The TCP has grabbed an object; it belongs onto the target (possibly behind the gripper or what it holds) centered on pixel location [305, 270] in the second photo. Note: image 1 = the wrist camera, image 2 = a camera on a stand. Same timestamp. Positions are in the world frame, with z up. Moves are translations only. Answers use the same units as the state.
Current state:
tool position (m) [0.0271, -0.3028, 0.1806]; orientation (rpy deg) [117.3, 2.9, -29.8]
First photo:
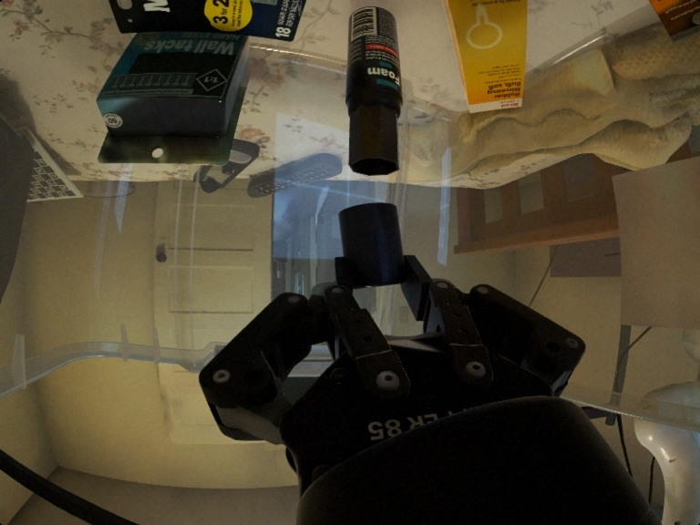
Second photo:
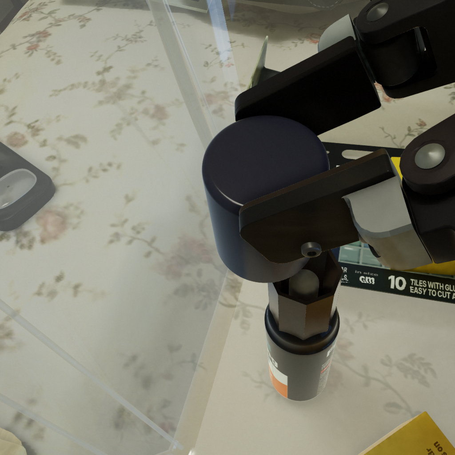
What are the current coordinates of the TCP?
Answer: [0.0271, -0.3028, 0.1806]

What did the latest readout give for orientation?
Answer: [117.3, 2.9, -29.8]

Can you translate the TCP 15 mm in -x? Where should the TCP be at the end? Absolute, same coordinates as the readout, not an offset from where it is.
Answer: [0.0121, -0.3028, 0.1806]
